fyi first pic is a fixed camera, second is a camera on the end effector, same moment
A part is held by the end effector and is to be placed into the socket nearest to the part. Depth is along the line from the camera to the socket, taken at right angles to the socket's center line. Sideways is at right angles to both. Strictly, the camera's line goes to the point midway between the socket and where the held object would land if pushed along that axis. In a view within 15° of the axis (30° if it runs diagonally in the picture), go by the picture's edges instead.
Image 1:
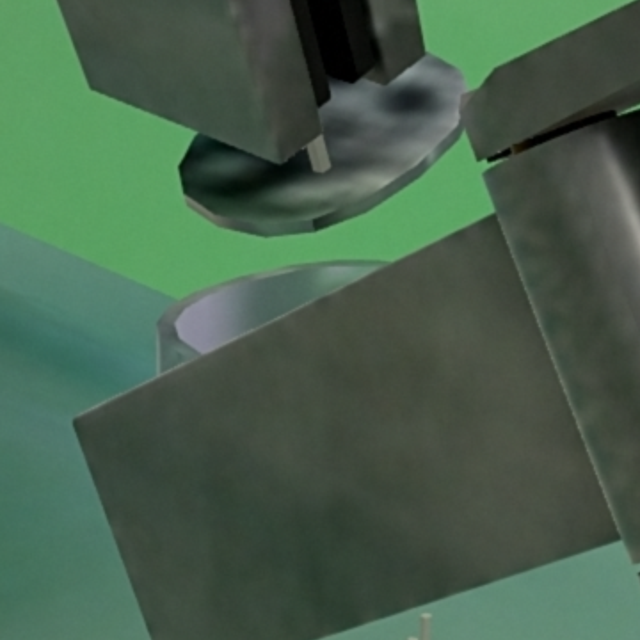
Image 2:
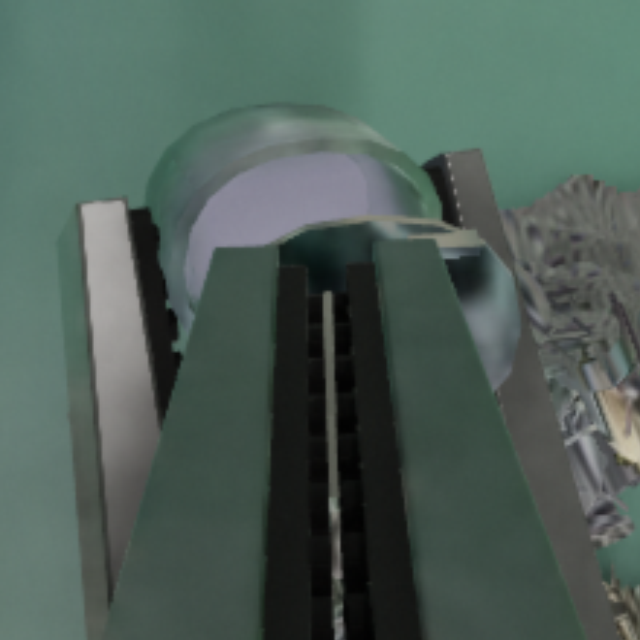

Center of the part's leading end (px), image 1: (327, 143)
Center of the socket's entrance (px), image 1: (327, 319)
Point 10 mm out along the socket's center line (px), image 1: (328, 199)
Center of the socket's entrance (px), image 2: (311, 256)
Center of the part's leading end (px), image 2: (373, 325)
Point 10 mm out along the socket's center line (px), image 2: (352, 302)
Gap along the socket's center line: 15 mm
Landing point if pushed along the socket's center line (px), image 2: (311, 255)
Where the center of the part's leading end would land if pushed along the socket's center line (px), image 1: (326, 318)
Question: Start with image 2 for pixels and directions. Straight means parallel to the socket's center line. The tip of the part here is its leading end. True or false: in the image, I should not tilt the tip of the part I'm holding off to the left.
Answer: False
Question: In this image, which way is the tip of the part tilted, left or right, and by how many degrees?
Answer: Right, 17.2 degrees
